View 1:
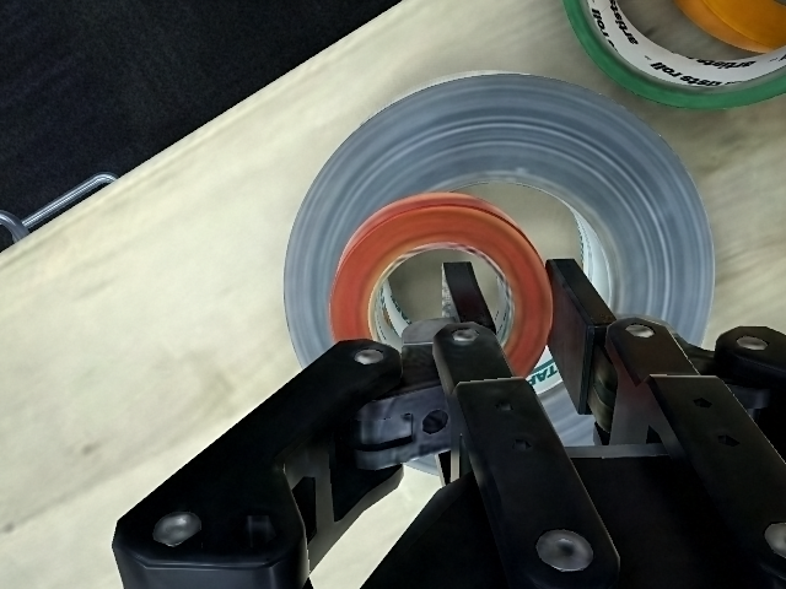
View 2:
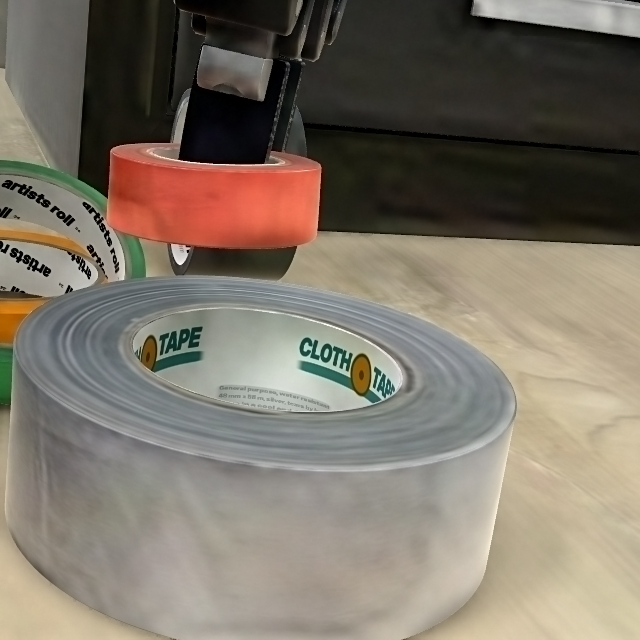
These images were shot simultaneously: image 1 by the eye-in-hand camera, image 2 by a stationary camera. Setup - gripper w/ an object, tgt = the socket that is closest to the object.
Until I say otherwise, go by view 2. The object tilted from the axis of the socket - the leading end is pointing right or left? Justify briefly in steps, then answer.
Leading end at (211, 228)
10 mm back along its center line: (214, 189)
If it were straight, that would be at (216, 190)
The difference has a component of 1.9 px left
At about 3.95 px/mm, that's 1.9 / 3.95 = 0.5 mm
Its back end leans asin(0.5 / 10) = 3° that way, so its leading end points right
So: right
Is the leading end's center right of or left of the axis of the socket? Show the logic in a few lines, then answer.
Leading end at (211, 228), socket at (267, 355)
Gap along the axis ≈ 38.6 mm
Pushed straight in, it lands at (196, 366)
Its miss has a component of 69.4 px left
Scale that way ≈ 3.64 px/mm
Offset = 69.4 / 3.64 = 19.1 mm
So: left
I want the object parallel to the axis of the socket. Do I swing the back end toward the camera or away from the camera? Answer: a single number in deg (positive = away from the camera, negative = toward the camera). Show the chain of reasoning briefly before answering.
If it were straight, the object would be seen about 75° from end-on
It's seen about 80° from end-on
Its back end leans 80 - 75 = 5° away from the camera, so its leading end points toward the camera
So: -5
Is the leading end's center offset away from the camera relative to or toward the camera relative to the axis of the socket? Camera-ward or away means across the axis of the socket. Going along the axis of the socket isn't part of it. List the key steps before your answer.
View 2: leading end at (211, 228), socket at (267, 355)
View 1: leading end at (437, 292), socket at (492, 299)
Let g be the gap along the axis, d the offset away from view 2's camera, and s the offset to the right in view 2
s ≈ -19.1 mm
In view 2 it looks 30.5 mm out along the axis: 0.93 g + 0.36 d + 0.01 s = 30.5
In view 1 it looks -13.7 mm across the axis (right is positive): 1.0 d - 0.04 s = -13.7
Solving: g = 38.6 mm, d = -14.5 mm
So: toward
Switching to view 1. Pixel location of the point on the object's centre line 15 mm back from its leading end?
(442, 309)
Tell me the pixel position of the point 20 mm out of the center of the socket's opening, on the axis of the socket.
(497, 322)
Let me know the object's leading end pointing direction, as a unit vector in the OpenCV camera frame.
[-0.01, -0.28, 0.96]
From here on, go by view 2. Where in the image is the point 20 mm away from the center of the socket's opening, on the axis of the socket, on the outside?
(276, 288)
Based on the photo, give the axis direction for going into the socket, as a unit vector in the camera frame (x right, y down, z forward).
[-0.14, 0.94, 0.33]
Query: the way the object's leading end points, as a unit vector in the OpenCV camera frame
[-0.09, 0.97, 0.25]
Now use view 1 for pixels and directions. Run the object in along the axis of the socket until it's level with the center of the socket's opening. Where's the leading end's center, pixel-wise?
(437, 251)
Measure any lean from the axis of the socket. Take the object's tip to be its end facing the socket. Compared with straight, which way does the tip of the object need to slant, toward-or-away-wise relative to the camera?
Toward the camera
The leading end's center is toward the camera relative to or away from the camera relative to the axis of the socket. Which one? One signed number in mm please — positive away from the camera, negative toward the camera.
-18.2
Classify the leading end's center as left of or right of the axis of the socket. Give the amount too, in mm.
left, 15.6 mm
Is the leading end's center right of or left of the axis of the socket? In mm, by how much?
left, 15.6 mm
